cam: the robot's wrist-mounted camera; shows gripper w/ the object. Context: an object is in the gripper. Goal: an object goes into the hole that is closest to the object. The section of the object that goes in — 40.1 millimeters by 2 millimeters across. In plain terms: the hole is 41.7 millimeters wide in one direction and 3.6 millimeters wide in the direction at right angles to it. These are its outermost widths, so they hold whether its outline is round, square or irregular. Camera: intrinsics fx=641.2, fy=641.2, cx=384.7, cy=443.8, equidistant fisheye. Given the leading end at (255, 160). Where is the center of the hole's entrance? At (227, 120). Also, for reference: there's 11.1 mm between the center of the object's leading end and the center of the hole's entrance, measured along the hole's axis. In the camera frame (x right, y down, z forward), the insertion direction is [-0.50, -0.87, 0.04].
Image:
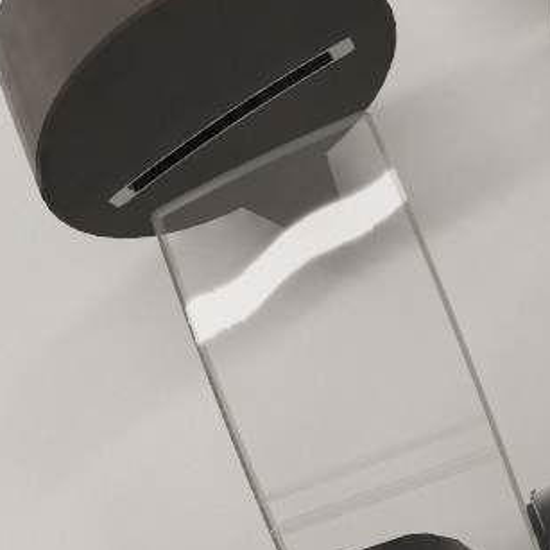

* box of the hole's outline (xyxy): [126, 49, 333, 193]
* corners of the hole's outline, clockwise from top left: (126, 187), (328, 49), (333, 60), (136, 193)
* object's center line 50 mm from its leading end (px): (366, 448)
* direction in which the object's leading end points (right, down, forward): [-0.36, -0.93, -0.08]
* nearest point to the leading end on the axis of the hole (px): (255, 166)
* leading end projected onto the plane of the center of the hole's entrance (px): (227, 114)
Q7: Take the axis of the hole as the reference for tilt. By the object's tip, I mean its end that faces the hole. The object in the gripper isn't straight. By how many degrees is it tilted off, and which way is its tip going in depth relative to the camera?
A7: 7°, tip toward the camera
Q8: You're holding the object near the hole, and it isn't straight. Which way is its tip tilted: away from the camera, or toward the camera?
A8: toward
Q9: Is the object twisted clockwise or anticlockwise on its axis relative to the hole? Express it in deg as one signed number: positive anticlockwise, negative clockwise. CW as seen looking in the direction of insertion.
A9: 1
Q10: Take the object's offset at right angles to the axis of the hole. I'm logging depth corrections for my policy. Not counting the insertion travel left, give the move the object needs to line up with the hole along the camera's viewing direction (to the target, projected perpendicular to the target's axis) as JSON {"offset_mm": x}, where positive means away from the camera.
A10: {"offset_mm": 2}
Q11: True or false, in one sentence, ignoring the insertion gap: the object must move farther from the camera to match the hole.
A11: True, it must move farther from the camera.
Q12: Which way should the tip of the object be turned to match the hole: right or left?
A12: Left
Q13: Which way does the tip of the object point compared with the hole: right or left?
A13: Right
